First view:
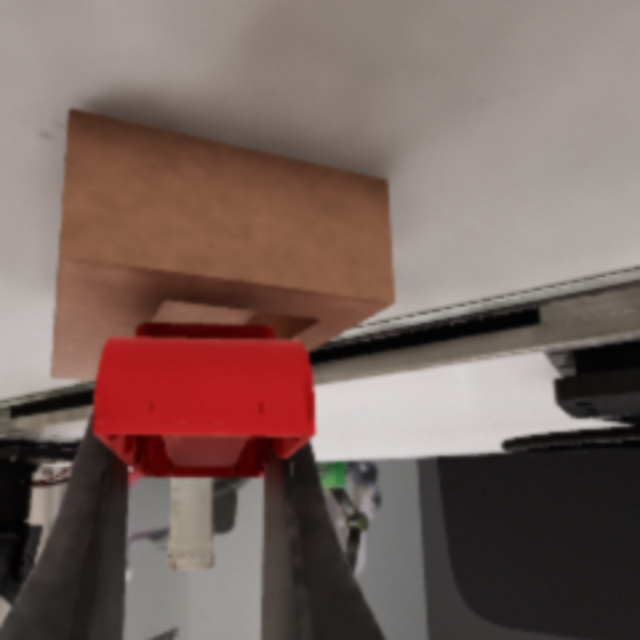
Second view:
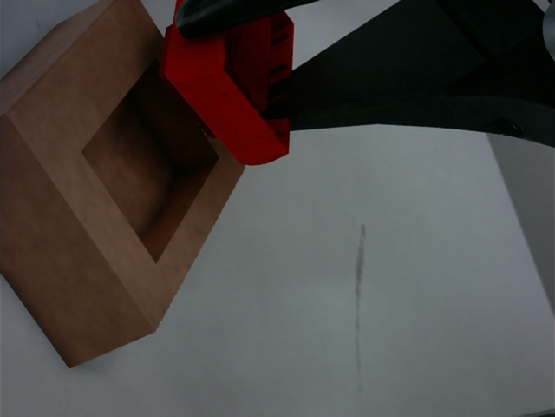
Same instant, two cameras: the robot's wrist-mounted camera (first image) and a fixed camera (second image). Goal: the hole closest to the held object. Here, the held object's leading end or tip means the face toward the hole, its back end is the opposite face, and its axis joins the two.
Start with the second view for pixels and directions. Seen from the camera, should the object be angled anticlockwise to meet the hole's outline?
No

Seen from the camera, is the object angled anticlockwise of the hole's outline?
Yes

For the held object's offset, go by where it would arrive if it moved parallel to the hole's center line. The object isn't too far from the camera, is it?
Yes, it is.

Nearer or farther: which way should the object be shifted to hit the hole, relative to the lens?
Nearer

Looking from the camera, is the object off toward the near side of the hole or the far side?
Far side

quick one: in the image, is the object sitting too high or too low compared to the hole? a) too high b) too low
a

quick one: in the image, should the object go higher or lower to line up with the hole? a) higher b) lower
b

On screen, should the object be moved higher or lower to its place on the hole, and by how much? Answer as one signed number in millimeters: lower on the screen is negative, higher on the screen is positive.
-13.4 mm

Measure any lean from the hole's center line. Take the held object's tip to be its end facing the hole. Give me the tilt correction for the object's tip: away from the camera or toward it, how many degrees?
Away from the camera, 2°
